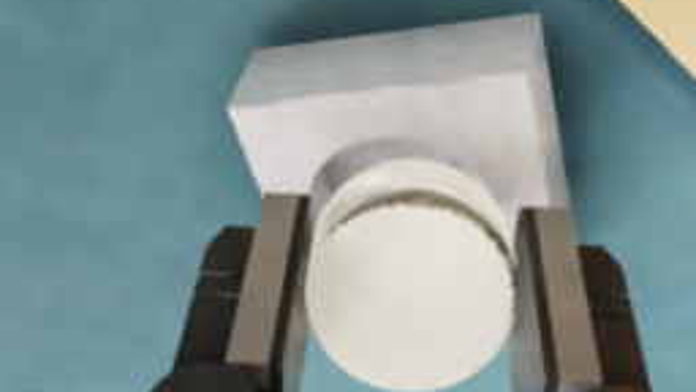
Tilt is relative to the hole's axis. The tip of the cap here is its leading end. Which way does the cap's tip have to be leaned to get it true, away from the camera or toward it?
Toward

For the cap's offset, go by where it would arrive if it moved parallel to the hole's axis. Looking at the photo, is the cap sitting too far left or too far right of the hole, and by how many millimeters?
Too far right, 2.7 mm

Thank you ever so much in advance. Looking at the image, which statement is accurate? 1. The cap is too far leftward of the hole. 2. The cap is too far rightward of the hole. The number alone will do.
2

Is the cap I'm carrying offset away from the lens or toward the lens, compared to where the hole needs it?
It's offset toward the lens.

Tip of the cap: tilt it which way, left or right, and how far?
5° to the right

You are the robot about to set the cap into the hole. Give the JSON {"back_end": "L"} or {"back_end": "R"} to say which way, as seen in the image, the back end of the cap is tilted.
{"back_end": "R"}
